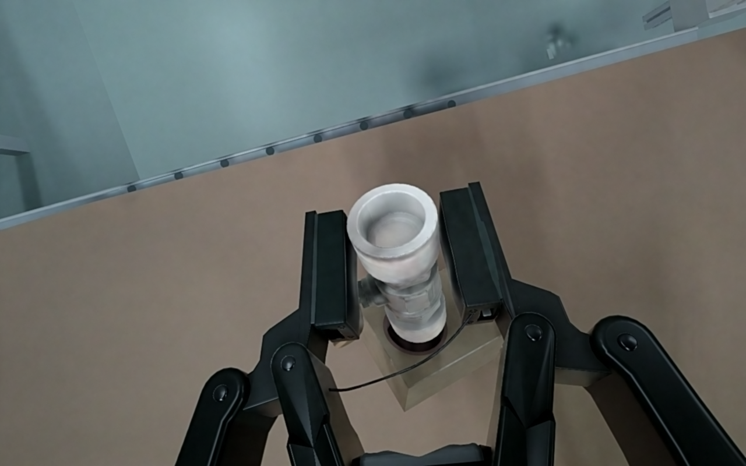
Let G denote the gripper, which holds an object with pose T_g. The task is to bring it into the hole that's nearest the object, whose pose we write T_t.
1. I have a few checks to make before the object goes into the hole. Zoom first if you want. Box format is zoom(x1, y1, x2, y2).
zoom(320, 120, 610, 410)
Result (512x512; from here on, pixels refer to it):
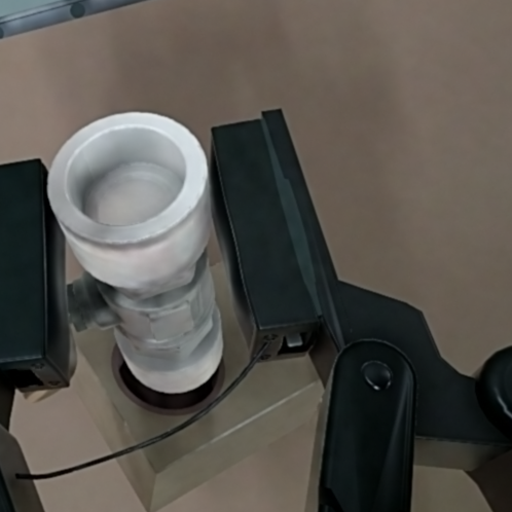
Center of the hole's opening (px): [167, 363]
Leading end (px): [172, 343]
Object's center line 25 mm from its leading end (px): [164, 315]
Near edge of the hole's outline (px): [160, 408]
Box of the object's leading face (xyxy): [124, 298, 222, 393]
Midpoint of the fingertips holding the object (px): [127, 160]
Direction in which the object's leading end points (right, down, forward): [0.20, 0.55, 0.81]
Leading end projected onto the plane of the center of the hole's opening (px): [168, 364]
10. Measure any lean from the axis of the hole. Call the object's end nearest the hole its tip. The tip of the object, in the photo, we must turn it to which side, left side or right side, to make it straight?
left
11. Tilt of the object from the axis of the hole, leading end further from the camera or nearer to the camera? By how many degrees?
17° further
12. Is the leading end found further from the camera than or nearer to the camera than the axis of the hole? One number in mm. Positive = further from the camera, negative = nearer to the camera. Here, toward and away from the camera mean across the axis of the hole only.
-0.5
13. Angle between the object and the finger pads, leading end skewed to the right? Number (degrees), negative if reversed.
1
